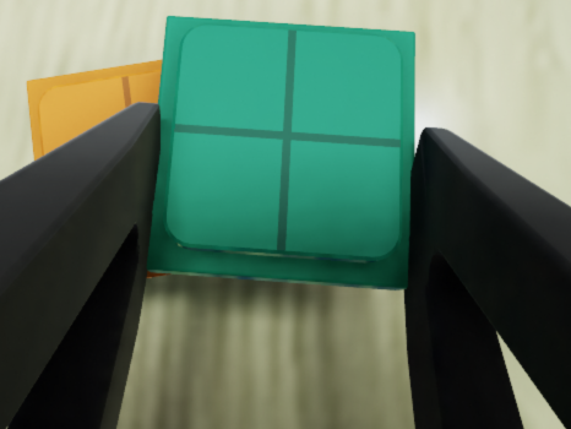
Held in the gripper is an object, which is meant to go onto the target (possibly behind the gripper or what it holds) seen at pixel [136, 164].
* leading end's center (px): (279, 159)
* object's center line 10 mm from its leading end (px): (284, 143)
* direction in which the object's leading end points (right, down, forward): [0.00, 0.26, 0.96]

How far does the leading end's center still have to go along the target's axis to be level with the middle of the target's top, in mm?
Hard to tell from nearly end-on: about 1 to 12 mm. A look from the side would settle it.
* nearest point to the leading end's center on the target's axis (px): (129, 159)
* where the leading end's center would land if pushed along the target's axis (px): (277, 164)
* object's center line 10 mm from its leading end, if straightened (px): (282, 149)

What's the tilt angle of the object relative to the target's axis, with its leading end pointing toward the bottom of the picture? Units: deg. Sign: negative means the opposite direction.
4.3

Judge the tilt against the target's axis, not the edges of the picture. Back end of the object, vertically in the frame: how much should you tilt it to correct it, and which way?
4.3°, down

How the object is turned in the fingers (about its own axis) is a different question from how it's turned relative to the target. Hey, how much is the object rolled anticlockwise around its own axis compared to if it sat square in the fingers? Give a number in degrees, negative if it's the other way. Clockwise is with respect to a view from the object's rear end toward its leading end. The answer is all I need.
1.2

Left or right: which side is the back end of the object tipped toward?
Right

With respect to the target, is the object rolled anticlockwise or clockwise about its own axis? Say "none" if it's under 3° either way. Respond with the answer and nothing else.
clockwise
